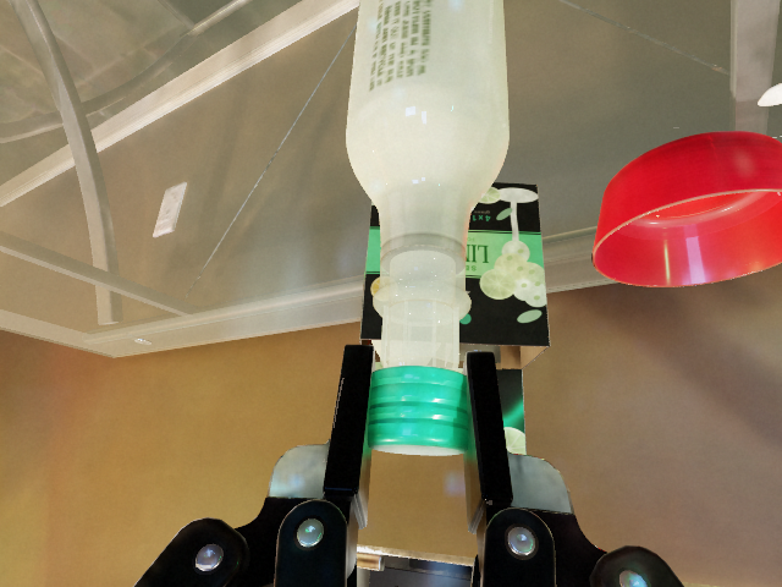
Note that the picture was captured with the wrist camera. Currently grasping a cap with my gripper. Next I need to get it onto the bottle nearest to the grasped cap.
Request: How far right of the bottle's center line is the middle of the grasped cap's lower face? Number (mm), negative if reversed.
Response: 0
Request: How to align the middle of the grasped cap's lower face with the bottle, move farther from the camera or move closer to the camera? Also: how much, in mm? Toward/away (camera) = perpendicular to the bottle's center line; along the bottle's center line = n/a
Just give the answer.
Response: Closer, 3 mm
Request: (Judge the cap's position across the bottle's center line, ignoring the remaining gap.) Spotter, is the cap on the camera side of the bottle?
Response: No
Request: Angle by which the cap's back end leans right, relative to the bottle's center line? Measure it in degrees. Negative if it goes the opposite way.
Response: 0
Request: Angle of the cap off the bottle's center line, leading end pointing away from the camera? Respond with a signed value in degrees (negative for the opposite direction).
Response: 1
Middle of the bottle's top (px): (419, 365)
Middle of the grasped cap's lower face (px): (419, 377)
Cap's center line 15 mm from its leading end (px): (417, 439)
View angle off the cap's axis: 76 degrees
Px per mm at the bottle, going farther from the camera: 1.0
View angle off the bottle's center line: 76 degrees
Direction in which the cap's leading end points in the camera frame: [0.06, -0.92, 0.39]
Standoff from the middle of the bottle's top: 2 mm
